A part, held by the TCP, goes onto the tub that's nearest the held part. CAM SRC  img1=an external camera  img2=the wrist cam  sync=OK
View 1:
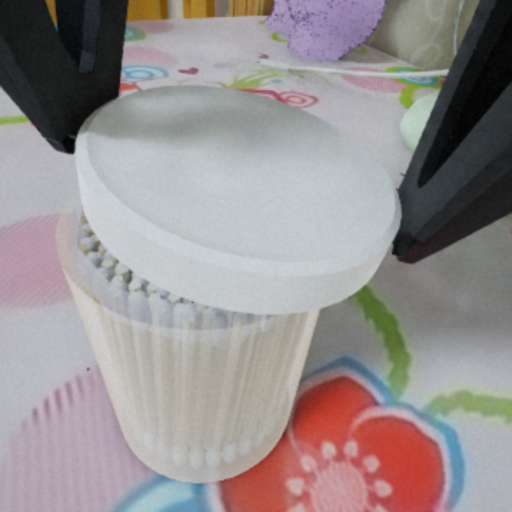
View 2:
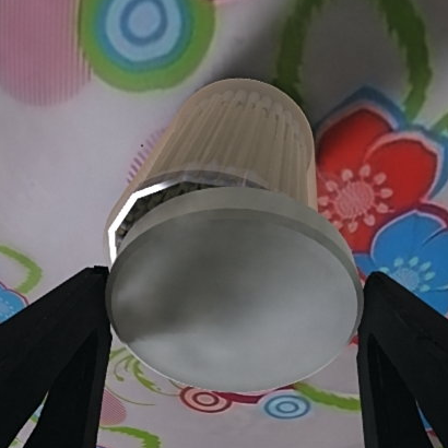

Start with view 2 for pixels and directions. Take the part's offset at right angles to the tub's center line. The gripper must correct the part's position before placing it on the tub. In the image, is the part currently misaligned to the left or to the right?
To the right

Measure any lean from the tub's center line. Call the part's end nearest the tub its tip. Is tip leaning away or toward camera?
away

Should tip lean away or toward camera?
toward

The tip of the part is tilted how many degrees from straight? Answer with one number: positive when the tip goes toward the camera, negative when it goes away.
-2°

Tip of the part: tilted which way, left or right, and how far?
6° to the left

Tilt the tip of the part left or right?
Right
